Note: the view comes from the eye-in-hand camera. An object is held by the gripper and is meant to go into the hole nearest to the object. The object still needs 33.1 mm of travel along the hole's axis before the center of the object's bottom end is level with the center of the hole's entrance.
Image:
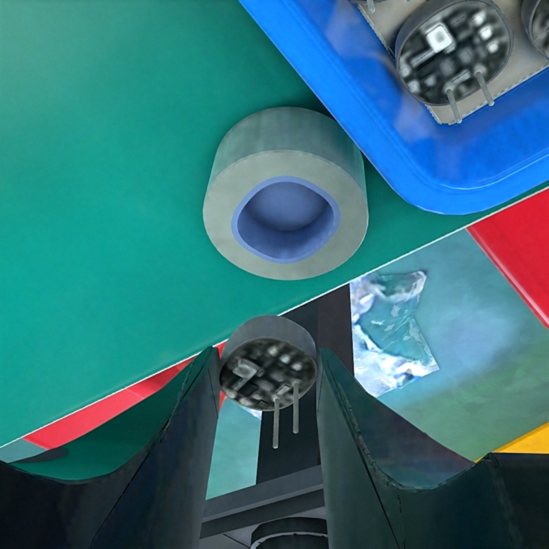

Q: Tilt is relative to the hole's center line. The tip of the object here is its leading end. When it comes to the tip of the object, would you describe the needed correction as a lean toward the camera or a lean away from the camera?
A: Toward

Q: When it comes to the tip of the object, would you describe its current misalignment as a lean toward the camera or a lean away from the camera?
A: Away

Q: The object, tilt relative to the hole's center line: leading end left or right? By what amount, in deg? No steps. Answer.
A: 1° left

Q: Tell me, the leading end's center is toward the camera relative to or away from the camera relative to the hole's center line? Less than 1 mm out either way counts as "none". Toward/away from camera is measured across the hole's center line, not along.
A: Away

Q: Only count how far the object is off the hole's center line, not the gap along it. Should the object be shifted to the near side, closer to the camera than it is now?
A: Yes

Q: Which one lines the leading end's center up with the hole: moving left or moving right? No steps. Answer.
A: Right

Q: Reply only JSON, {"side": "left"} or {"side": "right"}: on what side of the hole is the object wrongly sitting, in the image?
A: {"side": "left"}

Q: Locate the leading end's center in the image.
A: [268, 349]

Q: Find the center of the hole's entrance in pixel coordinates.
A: [284, 222]

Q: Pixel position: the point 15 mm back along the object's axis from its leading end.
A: [265, 389]

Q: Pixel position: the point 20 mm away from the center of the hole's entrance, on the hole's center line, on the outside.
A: [281, 269]

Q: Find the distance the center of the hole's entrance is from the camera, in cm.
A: 16.8 cm

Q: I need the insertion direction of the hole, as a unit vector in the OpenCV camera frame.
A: [0.06, -0.70, 0.71]

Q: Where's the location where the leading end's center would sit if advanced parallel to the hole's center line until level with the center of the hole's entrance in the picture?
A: [275, 268]

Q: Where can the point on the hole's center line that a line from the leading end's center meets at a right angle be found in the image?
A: [278, 304]

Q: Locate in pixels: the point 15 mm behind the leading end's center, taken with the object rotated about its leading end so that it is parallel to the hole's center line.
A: [264, 395]

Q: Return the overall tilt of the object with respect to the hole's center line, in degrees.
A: 9
